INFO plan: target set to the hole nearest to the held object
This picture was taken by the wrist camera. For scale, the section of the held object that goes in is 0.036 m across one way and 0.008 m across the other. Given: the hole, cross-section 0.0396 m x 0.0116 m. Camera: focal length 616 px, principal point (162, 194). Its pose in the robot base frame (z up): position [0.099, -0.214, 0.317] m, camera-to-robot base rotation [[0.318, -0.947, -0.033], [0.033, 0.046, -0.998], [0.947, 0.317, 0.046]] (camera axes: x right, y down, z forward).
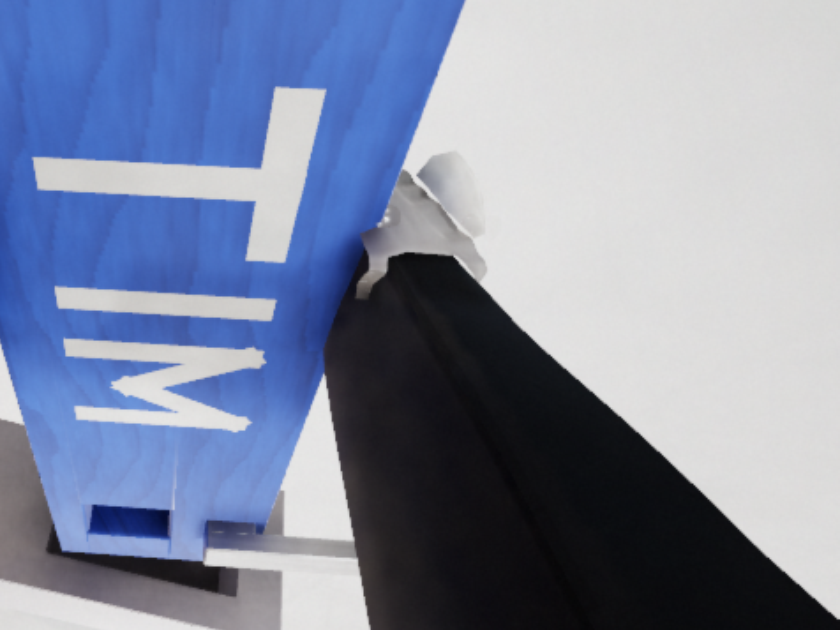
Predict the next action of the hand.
Swing the held object's rear end 13.1° to the right and 6.5° toward the bottom of the picture, pivoting on its leading end. Roll it 5.0° clockwise, as seen from its rear end. Then push it straight in.

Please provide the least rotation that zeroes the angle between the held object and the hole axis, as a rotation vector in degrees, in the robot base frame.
[10, -10, 4]

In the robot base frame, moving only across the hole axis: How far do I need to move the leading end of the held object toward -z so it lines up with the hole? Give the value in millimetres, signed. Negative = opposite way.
-0.1

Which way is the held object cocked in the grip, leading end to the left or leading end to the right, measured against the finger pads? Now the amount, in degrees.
0.1° right

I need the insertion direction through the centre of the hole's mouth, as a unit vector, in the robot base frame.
[-0.69, -0.72, 0.00]
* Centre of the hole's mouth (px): (147, 543)
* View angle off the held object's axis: 17.3°
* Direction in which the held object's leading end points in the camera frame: [-0.02, 0.72, 0.69]
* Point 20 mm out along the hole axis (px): (172, 521)
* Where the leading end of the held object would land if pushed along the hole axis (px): (146, 544)
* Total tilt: 14.6°
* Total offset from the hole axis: 0.3 mm
